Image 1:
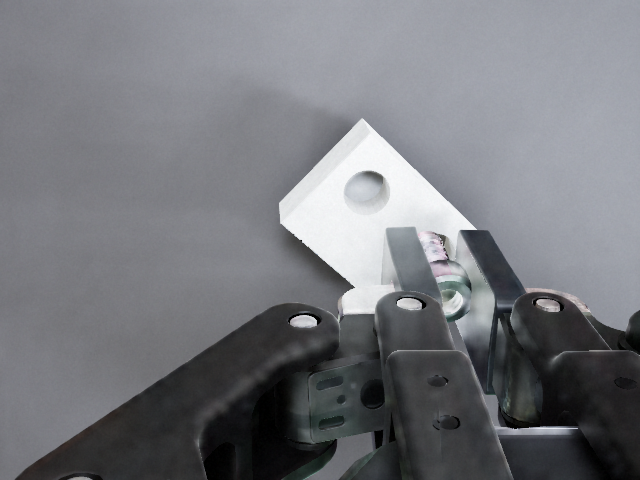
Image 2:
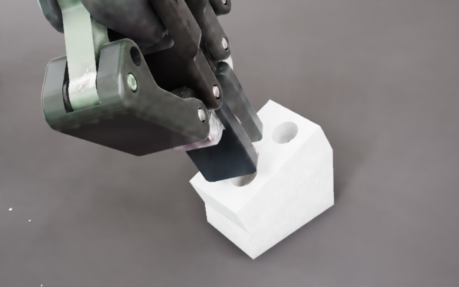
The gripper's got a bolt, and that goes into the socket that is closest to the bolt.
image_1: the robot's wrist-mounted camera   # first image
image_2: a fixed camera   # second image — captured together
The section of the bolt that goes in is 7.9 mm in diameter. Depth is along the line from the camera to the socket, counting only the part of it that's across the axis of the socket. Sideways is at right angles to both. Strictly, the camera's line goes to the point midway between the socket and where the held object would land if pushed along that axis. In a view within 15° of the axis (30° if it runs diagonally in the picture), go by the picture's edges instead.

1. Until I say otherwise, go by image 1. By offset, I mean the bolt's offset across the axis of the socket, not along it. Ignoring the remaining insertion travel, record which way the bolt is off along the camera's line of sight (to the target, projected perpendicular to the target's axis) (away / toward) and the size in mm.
Toward, 6 mm

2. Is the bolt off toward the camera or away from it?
toward

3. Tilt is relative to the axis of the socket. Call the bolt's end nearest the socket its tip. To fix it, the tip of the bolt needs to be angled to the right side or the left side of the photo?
It needs to be angled to the left side.

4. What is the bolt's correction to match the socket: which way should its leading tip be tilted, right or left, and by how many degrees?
Left, 5 degrees

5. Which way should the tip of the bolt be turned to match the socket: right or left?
Left

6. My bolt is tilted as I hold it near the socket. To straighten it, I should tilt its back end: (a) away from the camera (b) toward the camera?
b

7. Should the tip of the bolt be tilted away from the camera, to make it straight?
Yes
